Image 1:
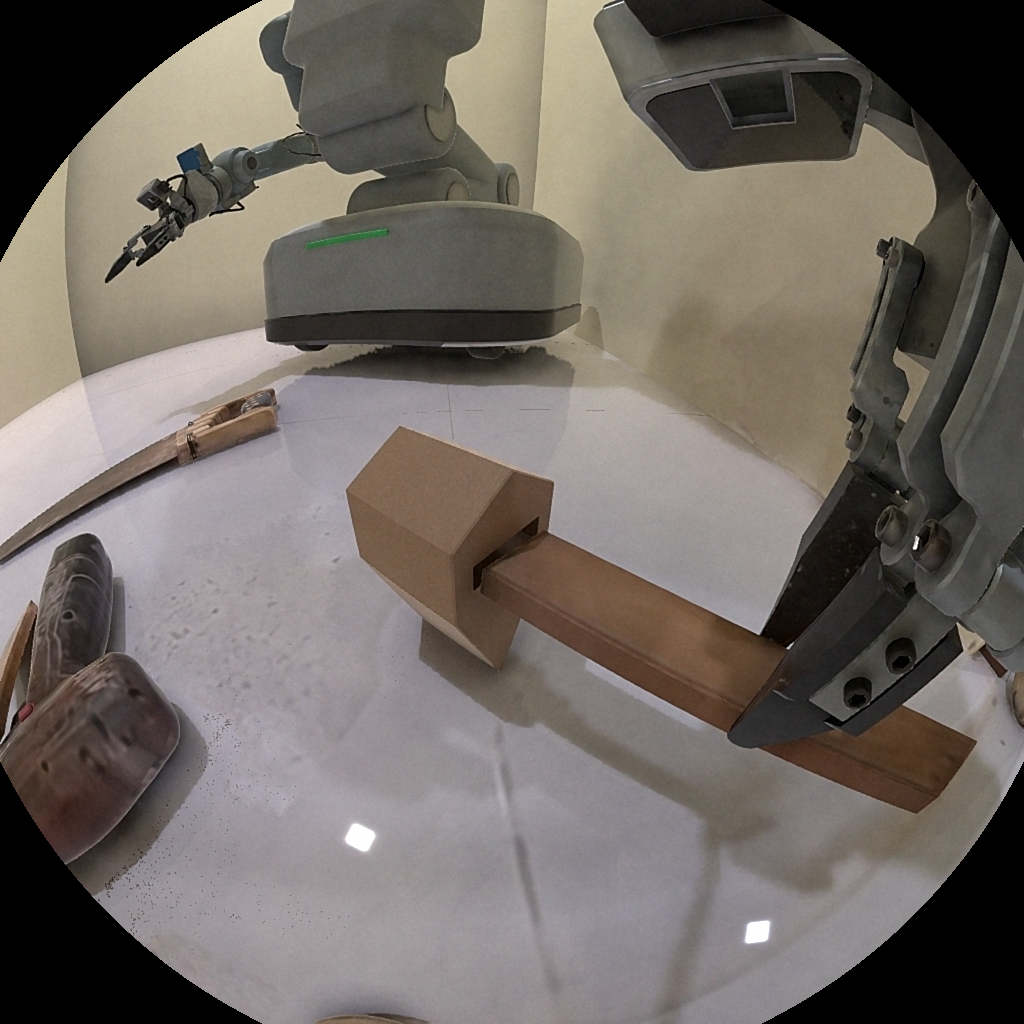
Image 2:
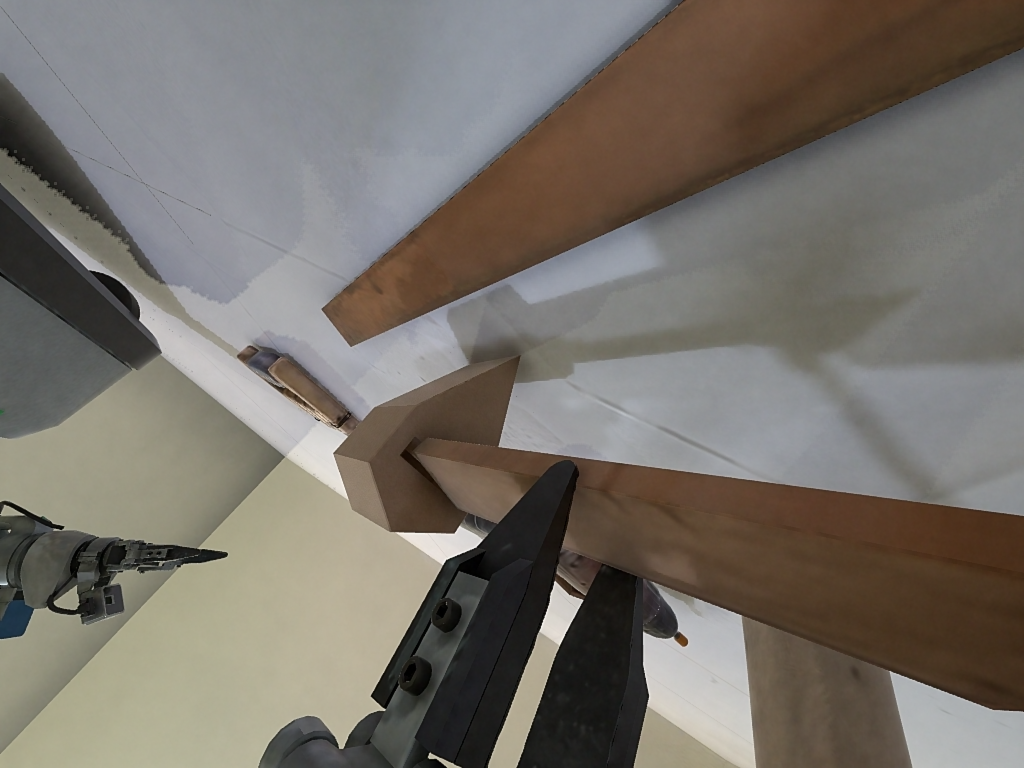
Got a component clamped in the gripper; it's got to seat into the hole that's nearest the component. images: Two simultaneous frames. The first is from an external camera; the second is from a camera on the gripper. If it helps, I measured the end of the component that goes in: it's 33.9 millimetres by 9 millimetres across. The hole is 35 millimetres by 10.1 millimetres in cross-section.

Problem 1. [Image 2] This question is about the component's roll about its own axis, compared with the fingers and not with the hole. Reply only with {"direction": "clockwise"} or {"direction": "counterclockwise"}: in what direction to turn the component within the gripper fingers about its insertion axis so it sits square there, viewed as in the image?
{"direction": "counterclockwise"}
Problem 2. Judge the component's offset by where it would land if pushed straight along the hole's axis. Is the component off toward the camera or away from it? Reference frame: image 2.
away
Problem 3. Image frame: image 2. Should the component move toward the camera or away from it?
toward
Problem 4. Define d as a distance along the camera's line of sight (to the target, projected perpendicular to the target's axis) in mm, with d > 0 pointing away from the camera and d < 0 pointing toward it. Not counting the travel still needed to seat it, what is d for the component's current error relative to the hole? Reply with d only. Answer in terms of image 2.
1.6
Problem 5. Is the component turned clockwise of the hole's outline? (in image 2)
Yes.
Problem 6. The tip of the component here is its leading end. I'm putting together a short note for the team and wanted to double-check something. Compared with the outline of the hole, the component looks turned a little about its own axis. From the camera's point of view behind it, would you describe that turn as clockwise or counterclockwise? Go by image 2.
Clockwise
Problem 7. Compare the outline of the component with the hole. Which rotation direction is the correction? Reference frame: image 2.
Counterclockwise
